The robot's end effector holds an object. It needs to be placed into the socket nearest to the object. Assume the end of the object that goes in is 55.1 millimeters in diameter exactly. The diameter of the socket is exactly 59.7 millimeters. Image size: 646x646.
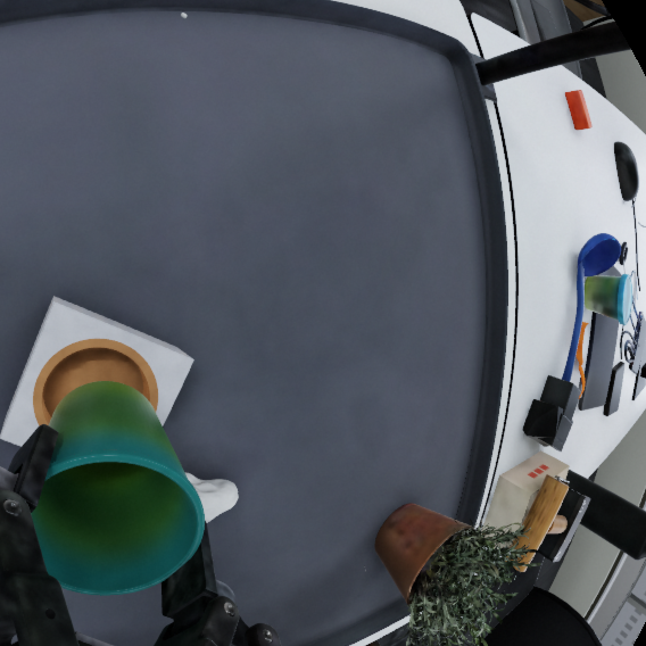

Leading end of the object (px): x=104, y=428
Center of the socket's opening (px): x=96, y=400
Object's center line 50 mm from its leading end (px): x=106, y=489
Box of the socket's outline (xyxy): [42, 347, 149, 450]
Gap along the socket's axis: 28.0 mm
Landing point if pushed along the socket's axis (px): x=98, y=408
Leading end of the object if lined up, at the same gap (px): x=102, y=419
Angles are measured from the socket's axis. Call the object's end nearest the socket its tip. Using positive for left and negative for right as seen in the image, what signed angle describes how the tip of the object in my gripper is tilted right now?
-7.2°
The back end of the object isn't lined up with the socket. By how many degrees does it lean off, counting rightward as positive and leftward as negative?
-7.2°
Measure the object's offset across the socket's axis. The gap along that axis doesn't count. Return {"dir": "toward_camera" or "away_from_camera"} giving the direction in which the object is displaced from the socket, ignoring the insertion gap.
{"dir": "away_from_camera"}
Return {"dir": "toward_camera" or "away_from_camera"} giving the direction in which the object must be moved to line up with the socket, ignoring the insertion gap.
{"dir": "toward_camera"}
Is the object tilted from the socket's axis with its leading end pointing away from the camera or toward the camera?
Toward
